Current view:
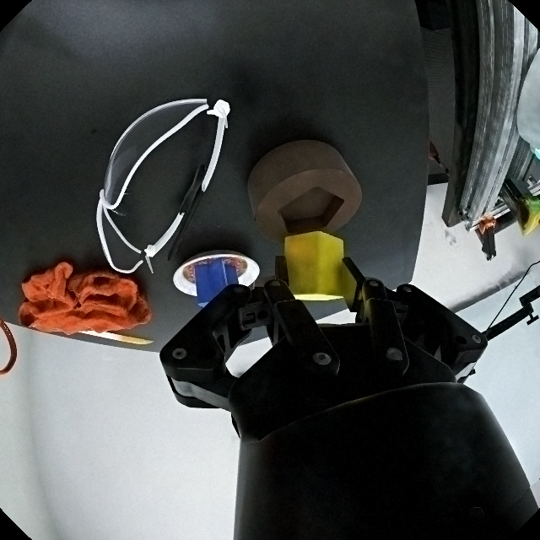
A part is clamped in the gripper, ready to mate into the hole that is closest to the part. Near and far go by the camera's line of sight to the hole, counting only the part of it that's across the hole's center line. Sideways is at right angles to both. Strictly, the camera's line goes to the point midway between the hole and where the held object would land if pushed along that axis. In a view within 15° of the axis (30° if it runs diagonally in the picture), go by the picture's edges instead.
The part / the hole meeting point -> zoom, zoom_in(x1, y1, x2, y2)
zoom_in(230, 190, 390, 350)
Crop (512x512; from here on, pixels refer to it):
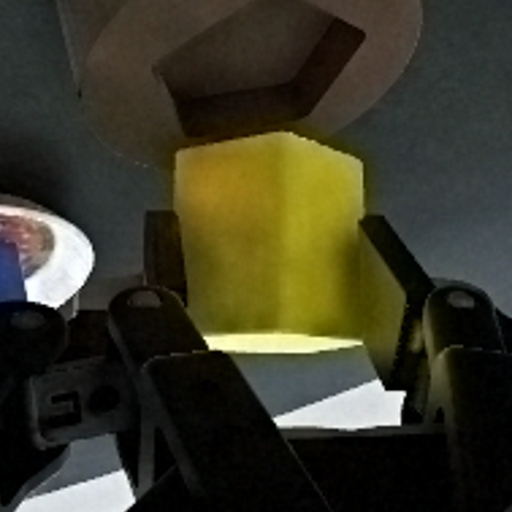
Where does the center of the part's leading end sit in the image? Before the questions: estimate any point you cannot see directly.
[265, 164]
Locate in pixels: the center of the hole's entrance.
[258, 72]
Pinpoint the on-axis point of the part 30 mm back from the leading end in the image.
[266, 299]
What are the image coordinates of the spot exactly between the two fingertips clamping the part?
[262, 250]
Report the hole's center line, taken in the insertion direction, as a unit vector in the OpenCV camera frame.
[-0.22, -0.87, 0.45]
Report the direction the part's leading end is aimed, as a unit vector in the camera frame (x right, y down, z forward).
[0.04, -0.98, 0.21]
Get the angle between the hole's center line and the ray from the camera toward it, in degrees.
54 degrees
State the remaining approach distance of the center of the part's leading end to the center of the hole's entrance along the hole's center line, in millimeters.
10 mm
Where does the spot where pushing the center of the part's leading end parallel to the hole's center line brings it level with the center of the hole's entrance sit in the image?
[252, 128]
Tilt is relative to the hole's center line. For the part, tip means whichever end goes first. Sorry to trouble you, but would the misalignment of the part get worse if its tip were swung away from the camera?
No
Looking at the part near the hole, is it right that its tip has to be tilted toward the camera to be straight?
No
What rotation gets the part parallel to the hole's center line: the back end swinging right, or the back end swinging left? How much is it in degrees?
right, 19 degrees
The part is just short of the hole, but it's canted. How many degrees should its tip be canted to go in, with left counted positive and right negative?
+19°
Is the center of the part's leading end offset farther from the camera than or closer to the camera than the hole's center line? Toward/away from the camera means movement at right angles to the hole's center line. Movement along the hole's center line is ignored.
farther
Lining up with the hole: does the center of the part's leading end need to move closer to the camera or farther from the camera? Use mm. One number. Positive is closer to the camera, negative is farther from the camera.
19
